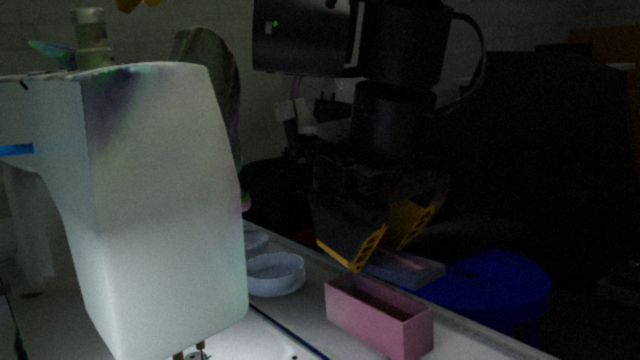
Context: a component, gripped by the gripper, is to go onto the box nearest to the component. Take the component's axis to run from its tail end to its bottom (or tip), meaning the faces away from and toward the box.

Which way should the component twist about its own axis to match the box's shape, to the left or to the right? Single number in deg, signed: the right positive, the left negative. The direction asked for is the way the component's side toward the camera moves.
-4
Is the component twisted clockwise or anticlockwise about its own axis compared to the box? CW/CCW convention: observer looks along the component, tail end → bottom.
anticlockwise
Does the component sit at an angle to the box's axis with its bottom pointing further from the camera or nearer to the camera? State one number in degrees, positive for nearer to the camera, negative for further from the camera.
1
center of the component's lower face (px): (381, 264)
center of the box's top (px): (374, 294)
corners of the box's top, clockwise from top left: (323, 282), (352, 270), (434, 308), (402, 324)
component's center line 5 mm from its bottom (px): (380, 259)
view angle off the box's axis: 62°
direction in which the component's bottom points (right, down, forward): [0.08, 0.97, 0.24]
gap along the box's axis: 24.3 mm
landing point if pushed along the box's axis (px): (382, 292)
